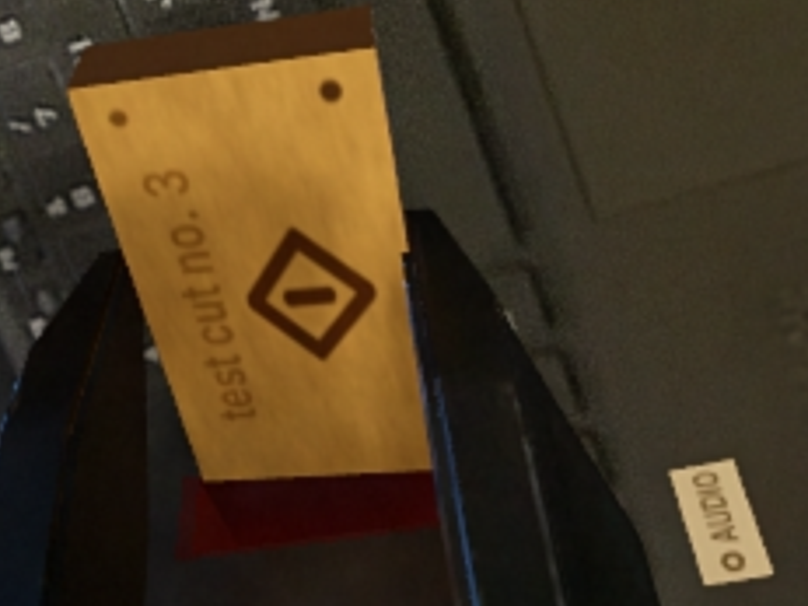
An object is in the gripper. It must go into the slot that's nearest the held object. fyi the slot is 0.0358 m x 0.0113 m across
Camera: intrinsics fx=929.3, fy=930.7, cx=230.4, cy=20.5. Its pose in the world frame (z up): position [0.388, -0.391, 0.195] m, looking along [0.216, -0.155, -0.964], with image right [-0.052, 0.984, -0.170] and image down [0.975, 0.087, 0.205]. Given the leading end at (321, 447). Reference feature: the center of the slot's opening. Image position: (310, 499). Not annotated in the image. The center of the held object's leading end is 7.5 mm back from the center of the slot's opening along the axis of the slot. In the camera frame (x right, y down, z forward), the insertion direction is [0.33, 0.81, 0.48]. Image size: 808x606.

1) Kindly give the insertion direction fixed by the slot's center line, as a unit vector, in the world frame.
[0.88, 0.32, -0.35]

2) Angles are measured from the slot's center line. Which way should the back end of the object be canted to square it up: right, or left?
It should be canted left.

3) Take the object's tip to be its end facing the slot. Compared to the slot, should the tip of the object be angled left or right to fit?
Right.

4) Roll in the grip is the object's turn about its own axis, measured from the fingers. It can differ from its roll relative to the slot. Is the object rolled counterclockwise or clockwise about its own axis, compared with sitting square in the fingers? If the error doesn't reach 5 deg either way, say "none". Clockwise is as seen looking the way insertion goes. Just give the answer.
none

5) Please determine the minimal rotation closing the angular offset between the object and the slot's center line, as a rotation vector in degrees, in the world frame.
[2, 3, 7]

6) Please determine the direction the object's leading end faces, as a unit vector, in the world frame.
[0.93, 0.20, -0.32]

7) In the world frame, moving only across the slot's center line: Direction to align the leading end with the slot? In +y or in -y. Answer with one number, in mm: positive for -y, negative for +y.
3.3

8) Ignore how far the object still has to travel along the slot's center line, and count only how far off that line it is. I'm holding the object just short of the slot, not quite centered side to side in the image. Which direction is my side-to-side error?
Rightward.

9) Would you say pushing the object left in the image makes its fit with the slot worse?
No

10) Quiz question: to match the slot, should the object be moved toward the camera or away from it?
Toward it

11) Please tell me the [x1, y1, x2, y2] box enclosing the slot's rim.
[191, 445, 437, 554]

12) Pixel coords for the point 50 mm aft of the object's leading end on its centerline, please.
(253, 176)

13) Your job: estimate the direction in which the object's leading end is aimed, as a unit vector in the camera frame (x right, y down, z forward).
[0.21, 0.85, 0.48]

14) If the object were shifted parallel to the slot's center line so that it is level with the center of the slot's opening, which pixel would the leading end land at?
(335, 477)

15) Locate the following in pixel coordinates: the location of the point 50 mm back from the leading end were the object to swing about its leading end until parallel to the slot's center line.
(200, 194)
